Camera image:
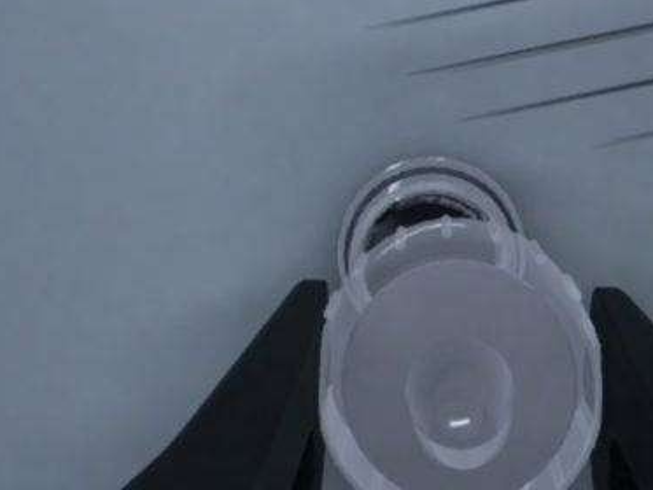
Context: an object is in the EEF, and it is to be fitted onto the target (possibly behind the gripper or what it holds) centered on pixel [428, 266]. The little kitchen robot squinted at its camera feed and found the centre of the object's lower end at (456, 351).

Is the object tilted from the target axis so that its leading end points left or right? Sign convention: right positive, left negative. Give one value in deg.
1
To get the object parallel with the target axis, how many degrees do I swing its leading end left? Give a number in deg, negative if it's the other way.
1
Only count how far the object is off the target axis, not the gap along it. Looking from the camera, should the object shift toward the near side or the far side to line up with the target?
Far side
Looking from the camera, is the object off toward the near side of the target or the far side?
Near side
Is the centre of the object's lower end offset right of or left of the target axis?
right
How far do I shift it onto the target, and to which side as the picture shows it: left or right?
2.5 mm to the left
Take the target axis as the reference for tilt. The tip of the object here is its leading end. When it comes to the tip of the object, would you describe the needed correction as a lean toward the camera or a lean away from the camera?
Toward
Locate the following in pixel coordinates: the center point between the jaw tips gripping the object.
(458, 326)
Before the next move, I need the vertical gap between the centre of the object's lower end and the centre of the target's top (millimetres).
35.5 mm
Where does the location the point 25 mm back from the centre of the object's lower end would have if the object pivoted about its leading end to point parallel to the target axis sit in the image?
(471, 469)
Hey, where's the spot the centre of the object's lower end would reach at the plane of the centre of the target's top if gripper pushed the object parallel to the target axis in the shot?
(443, 255)
